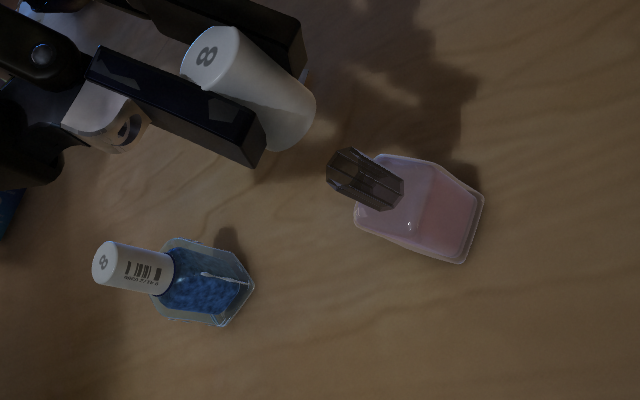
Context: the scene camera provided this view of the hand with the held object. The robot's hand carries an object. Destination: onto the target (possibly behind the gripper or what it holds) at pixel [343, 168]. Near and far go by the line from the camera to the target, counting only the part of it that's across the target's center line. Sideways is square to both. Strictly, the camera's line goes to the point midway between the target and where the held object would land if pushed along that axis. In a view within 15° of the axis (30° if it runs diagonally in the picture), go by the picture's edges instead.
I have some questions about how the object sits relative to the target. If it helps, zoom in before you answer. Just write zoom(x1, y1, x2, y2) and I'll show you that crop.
zoom(130, 0, 420, 290)
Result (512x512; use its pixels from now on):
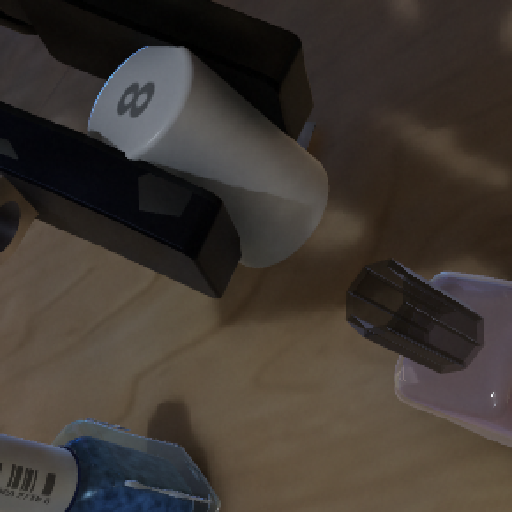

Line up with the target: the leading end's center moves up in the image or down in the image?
Down

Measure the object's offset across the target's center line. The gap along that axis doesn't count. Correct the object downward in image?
Yes

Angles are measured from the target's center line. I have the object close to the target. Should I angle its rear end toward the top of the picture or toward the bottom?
Bottom

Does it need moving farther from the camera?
Yes.

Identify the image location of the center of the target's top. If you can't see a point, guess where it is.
(376, 297)

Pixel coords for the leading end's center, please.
(277, 210)

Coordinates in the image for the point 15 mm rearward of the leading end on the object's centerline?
(205, 154)

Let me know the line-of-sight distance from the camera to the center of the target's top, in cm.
16.2 cm

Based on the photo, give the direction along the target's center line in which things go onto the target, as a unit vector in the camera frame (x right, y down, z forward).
[0.61, 0.27, 0.74]

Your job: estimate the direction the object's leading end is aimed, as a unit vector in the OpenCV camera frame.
[0.57, 0.38, 0.73]

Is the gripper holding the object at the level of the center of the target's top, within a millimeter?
No

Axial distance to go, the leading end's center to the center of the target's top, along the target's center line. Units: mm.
30 mm

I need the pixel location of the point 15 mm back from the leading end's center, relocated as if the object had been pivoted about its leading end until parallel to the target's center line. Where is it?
(200, 166)

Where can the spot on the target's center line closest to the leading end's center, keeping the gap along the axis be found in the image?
(254, 231)

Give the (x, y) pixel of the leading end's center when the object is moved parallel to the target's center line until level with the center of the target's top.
(397, 280)
